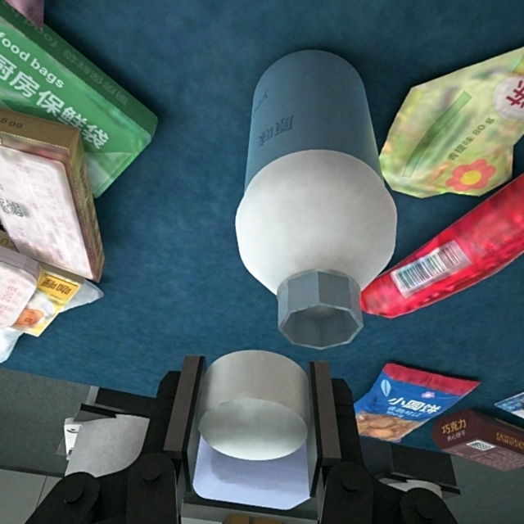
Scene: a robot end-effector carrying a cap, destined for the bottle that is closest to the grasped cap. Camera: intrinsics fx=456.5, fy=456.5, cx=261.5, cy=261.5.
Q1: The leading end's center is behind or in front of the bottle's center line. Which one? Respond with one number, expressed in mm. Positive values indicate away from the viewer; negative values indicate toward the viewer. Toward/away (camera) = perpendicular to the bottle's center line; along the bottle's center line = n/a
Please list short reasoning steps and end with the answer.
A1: Leading end at [256, 385], bottle at [320, 327]
Gap along the axis ≈ 20.0 mm
Pushed straight on, it lands at [258, 335]
Its miss has a component of 8.4 px away from the viewer
Scale that way ≈ 1.49 px/mm
Offset = 8.4 / 1.49 = 5.6 mm
So: +5.6
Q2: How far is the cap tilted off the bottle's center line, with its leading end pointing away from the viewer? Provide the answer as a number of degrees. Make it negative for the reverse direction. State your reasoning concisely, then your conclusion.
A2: Leading end at [256, 385]
10 mm back along its center line: [254, 410]
If it were straight, that would be at [254, 413]
The difference has a component of 2.4 px toward the viewer
At about 1.28 px/mm, that's 2.4 / 1.28 = 1.9 mm
Its rear end leans asin(1.9 / 10) = 11° that way, so its leading end points away from the viewer
So: +11
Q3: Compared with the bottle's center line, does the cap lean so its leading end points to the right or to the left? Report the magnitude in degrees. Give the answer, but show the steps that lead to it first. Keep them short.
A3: Leading end at [256, 385]
10 mm back along its center line: [254, 410]
If it were straight, that would be at [254, 413]
The difference has a component of 0.0 px to the right
At about 3.04 px/mm, that's 0.0 / 3.04 = 0.0 mm
Its rear end leans asin(0.0 / 10) = 0° that way
So: 0 deg
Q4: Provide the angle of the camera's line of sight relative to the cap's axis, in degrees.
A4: 53 deg
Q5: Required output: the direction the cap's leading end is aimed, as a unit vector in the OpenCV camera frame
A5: [0.05, -0.61, 0.79]
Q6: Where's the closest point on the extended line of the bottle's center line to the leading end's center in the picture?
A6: [322, 378]
